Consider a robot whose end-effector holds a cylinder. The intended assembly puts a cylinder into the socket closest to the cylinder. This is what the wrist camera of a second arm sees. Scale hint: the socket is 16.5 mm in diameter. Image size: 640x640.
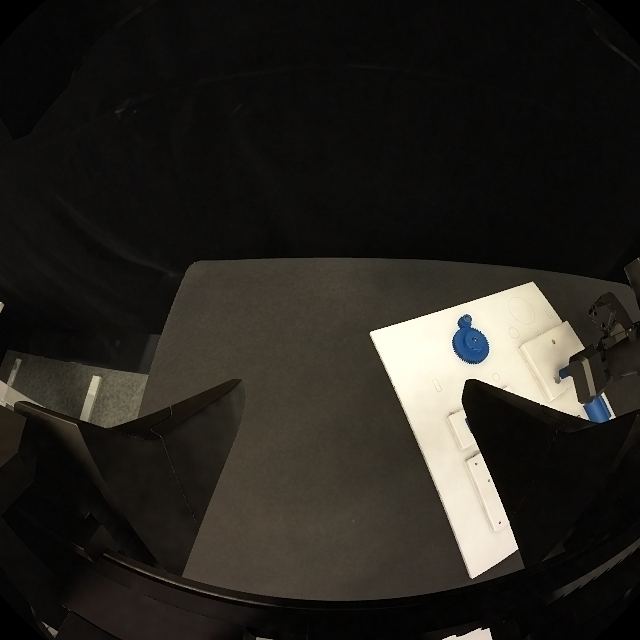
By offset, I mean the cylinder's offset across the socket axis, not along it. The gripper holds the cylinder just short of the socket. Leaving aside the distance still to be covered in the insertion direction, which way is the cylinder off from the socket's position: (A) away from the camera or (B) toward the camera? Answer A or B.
A

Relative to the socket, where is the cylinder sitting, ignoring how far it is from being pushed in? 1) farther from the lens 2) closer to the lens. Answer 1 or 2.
1

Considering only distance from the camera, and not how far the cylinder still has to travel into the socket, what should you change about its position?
Move it closer to the camera
